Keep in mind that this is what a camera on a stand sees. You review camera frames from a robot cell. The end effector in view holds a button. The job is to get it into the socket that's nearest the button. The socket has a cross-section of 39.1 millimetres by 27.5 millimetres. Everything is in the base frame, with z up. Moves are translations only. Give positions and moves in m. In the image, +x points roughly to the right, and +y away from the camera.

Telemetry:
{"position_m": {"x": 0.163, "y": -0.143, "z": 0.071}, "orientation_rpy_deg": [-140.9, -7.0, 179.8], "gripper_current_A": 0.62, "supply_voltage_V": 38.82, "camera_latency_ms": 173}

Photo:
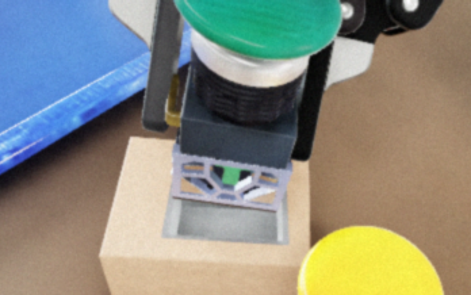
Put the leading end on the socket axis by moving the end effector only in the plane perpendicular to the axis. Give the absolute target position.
{"x": 0.164, "y": -0.145, "z": 0.071}
